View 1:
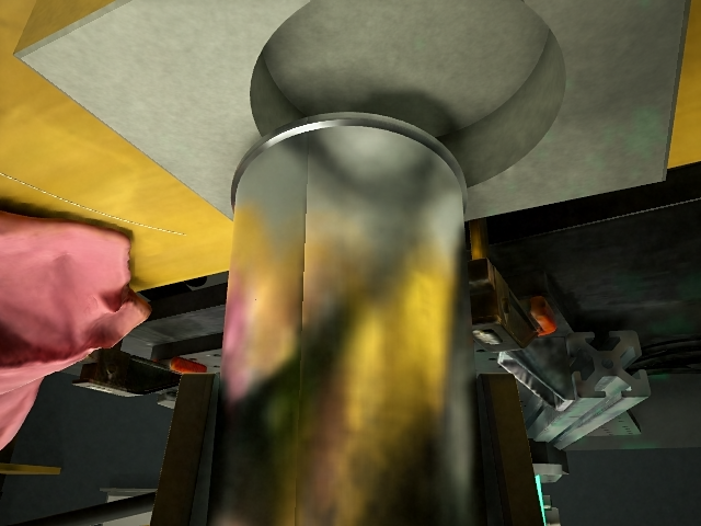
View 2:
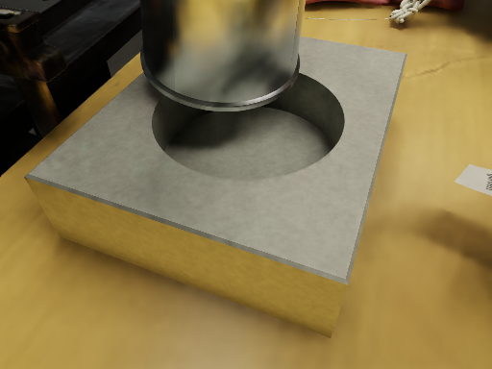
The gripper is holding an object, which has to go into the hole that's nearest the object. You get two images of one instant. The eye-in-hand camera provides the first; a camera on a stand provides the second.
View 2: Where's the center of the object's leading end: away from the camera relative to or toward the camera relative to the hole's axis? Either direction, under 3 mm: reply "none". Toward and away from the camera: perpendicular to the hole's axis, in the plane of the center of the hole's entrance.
away
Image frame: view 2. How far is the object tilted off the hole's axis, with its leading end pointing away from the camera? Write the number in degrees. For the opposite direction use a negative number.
+8.0
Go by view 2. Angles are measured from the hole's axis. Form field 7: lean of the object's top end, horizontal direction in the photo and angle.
Right, 5.2°
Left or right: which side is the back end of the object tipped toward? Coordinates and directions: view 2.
Right
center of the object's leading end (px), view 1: (348,207)
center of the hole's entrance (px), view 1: (403,116)
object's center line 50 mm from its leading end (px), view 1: (347,375)
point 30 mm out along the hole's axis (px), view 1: (406,229)
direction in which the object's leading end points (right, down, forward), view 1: [0.01, -0.82, 0.58]
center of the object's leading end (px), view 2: (221,56)
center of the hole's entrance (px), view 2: (247,112)
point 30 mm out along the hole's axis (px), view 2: (246,33)
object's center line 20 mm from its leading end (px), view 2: (223,10)
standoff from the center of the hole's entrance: 6.1 mm
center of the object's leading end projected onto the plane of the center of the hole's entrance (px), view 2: (222,70)
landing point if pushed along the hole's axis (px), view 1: (349,188)
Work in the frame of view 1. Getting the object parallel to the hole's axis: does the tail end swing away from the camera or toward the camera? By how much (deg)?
away, 9.4°
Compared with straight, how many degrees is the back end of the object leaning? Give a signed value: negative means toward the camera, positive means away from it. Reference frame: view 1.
-9.4°
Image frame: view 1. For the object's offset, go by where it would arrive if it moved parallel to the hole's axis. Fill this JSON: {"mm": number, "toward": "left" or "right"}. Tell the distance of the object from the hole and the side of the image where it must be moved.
{"mm": 13.6, "toward": "right"}
